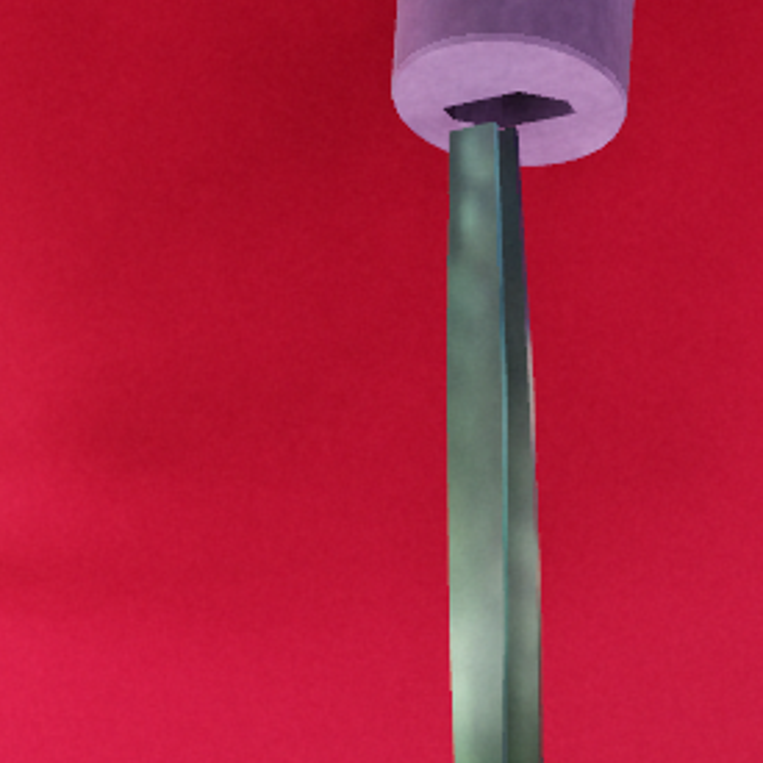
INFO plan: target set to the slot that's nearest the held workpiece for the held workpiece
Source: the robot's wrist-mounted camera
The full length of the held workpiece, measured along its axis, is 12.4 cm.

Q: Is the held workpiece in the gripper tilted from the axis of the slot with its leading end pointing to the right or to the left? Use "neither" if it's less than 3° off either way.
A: left

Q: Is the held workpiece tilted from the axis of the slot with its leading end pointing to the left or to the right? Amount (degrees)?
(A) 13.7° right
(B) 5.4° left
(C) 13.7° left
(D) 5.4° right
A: B

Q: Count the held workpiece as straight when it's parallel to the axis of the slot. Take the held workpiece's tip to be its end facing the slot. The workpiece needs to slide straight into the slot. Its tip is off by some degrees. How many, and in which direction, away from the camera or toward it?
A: 5.9 degrees, toward the camera.

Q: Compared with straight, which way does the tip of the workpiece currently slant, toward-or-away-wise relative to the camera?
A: Toward the camera

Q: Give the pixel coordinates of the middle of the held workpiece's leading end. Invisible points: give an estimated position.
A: (483, 127)

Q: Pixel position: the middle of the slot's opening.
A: (509, 110)

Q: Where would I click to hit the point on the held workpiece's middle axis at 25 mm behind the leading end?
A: (489, 386)

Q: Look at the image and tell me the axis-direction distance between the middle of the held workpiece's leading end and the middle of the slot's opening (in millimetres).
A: 2

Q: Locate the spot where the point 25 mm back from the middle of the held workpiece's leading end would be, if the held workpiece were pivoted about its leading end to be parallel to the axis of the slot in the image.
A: (465, 380)

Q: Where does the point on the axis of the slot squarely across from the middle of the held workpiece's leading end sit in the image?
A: (507, 130)

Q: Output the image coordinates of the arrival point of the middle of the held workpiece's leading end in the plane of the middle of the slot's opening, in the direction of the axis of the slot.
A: (484, 107)
